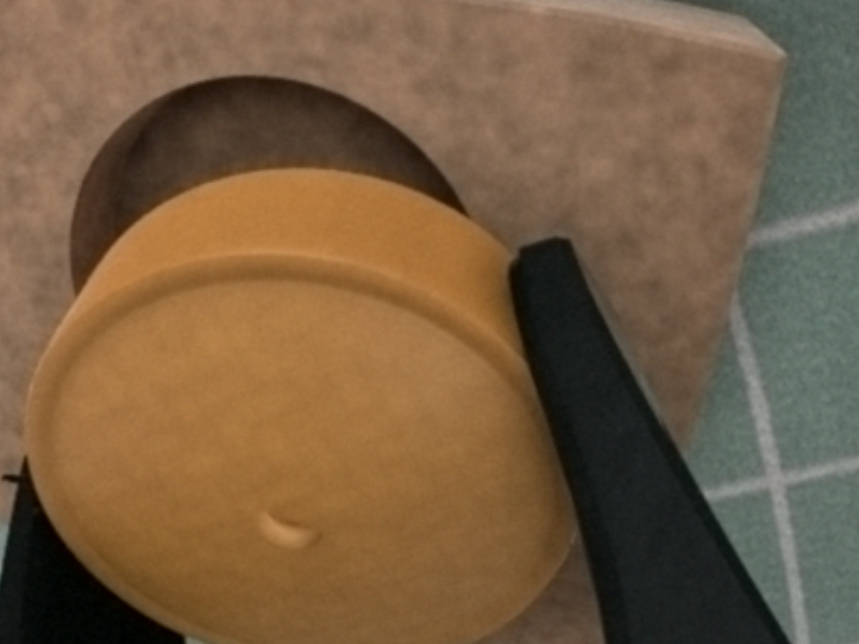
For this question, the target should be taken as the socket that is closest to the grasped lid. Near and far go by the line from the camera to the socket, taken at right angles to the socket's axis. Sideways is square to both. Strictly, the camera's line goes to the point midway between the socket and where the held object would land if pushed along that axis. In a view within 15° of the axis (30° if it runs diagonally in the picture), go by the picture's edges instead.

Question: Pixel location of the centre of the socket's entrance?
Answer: [265, 298]

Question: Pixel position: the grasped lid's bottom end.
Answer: [316, 401]

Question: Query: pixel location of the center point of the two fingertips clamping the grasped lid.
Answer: [292, 382]

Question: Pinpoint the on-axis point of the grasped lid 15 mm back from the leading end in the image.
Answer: [297, 486]

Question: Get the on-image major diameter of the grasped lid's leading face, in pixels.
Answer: 502

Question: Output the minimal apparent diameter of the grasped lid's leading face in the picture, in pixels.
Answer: 396

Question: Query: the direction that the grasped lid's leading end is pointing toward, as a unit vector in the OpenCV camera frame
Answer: [0.19, -0.67, 0.72]

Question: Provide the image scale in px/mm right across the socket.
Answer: 7.2

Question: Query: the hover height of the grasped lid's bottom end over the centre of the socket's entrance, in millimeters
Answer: 18.1

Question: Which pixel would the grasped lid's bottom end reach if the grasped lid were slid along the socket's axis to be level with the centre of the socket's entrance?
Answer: [356, 336]

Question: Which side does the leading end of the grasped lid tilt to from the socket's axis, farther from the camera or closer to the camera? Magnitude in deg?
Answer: 1° closer

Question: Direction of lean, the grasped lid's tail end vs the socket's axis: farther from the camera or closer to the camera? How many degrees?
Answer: 1° farther

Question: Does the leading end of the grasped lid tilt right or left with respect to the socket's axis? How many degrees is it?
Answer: 12° left

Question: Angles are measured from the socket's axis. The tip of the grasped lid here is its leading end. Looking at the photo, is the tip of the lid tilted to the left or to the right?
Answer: To the left.

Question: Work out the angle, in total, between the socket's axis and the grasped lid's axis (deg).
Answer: 12
